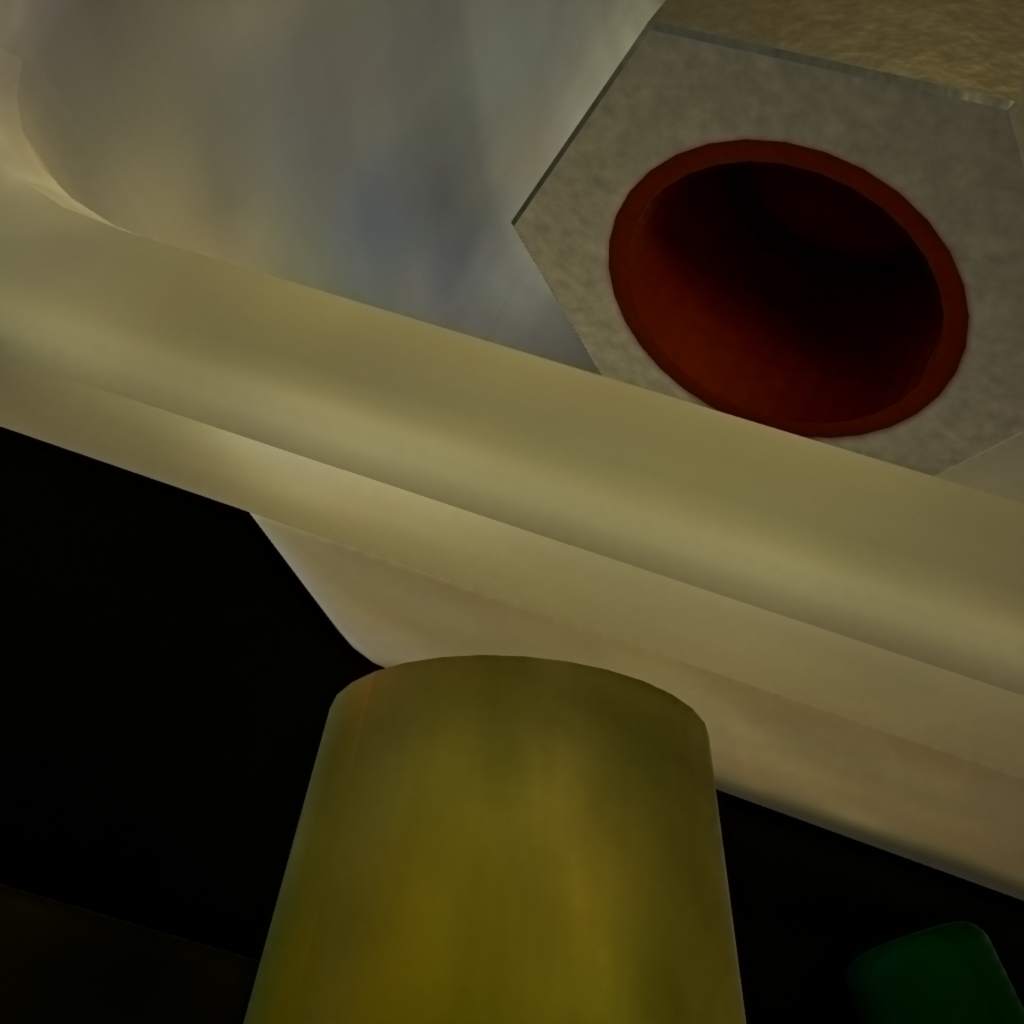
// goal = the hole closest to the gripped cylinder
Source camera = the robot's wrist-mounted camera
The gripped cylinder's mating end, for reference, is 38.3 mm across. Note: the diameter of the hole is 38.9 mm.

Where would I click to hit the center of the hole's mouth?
(775, 304)

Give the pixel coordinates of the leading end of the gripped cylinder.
(517, 736)

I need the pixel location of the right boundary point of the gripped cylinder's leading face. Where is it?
(700, 760)

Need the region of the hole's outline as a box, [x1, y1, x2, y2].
[627, 162, 942, 422]

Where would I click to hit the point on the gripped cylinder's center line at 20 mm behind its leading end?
(500, 989)

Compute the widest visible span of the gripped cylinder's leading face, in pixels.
381 px

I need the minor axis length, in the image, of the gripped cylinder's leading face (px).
141 px

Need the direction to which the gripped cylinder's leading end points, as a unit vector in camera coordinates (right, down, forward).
[0.07, -0.84, 0.54]

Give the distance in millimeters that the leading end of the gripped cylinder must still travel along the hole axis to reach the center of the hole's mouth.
66.1 mm

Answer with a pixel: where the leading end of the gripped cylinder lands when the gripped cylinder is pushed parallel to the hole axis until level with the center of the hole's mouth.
(784, 263)

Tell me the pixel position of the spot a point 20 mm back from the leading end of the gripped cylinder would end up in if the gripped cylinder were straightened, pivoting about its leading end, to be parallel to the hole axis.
(394, 954)

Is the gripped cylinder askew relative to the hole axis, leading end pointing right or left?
Left

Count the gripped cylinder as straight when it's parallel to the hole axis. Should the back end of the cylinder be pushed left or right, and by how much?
Left, 24.0°

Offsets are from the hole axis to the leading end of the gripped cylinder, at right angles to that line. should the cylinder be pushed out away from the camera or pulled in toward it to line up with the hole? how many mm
pushed out away from the camera, 6.3 mm

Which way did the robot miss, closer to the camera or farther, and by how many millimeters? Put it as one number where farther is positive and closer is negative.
-6.3 mm
